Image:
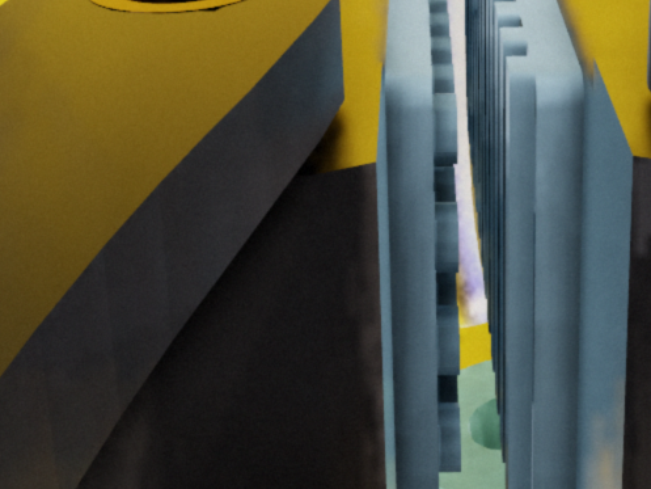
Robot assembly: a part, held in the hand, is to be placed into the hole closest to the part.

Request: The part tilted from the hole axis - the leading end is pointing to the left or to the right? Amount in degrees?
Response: Left, 5.0 deg
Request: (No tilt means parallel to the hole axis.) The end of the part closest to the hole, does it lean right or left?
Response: It leans left.
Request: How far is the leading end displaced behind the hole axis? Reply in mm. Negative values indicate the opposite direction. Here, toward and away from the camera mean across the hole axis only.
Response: 0.0
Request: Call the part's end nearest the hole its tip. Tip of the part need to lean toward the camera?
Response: No
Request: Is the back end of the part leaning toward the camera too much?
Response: No
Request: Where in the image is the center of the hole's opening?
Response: (522,420)
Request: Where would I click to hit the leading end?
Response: (475,326)
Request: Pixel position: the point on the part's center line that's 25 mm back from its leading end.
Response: (454,19)
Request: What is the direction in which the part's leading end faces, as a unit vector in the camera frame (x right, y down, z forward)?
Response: [0.06, 0.99, -0.11]
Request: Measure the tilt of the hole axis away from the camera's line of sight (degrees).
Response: 56.8 deg
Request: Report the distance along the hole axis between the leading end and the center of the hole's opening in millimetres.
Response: 9.3 mm
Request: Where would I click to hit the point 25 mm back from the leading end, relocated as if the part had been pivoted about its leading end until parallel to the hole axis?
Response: (427,33)
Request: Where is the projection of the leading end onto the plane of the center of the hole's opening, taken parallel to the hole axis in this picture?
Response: (492,425)
